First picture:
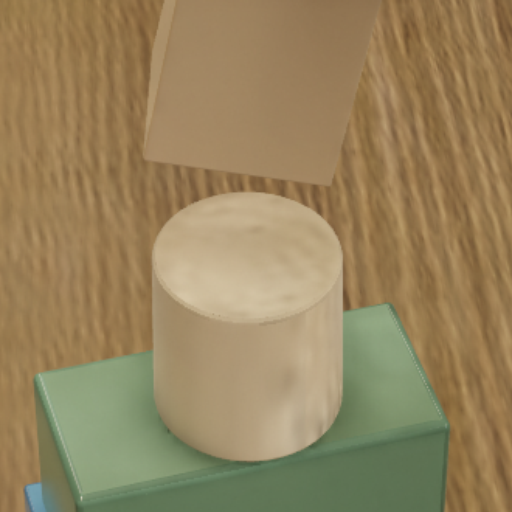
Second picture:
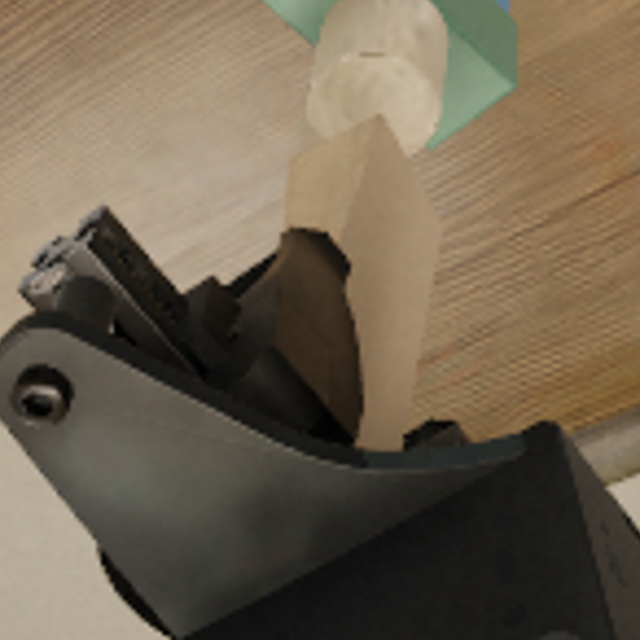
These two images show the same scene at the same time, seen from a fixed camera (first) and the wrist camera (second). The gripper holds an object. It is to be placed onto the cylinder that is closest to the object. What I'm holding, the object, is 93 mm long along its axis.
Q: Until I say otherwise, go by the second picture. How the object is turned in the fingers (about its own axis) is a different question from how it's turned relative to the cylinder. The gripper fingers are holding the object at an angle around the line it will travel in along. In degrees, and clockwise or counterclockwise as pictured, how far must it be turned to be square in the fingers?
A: 7.9 degrees, counterclockwise

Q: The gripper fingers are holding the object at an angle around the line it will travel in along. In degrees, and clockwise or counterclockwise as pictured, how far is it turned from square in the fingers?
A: 7.9 degrees, clockwise

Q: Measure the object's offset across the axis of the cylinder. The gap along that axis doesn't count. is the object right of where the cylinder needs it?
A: yes

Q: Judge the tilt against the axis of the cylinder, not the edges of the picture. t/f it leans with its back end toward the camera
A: true
